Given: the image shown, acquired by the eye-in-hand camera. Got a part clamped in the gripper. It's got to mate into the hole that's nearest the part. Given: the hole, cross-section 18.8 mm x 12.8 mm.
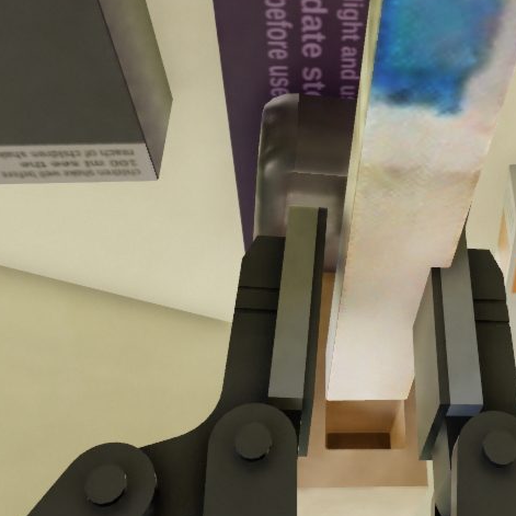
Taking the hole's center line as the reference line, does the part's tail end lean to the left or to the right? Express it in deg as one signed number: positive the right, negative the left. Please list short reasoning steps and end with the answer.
Leading end at (366, 375)
50 mm back along its center line: (393, 255)
If it were straight, that would be at (396, 258)
The difference has a component of 4.0 px to the left
At about 5.63 px/mm, that's 4.0 / 5.63 = 0.7 mm
Its tail end leans asin(0.7 / 50) = 1° that way, so its leading end points to the right
Final answer: -1
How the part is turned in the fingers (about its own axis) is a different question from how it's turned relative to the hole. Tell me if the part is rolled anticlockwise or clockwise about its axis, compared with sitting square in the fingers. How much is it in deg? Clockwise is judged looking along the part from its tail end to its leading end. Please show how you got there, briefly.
Across its leading end, its midline runs from (325, 375) to (405, 375)
Square in the fingers, that would run from (325, 373) to (405, 376)
So it's rolled about 3° anticlockwise
Final answer: 3° anticlockwise
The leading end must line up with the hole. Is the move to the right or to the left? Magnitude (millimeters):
2.7 mm right
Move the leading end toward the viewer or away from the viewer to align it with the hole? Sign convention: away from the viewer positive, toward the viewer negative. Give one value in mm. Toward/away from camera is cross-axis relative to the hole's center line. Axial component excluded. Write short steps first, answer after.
Leading end at (366, 375), hole at (365, 421)
Gap along the axis ≈ 16.5 mm
Pushed straight in, it lands at (358, 404)
Its miss has a component of 15.3 px away from the viewer
Scale that way ≈ 4.11 px/mm
Offset = 15.3 / 4.11 = 3.7 mm
Final answer: -3.7
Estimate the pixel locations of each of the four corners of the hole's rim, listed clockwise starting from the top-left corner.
(325, 395), (403, 395), (406, 449), (325, 449)
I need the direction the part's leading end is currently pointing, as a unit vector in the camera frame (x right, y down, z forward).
[-0.15, 0.64, 0.76]
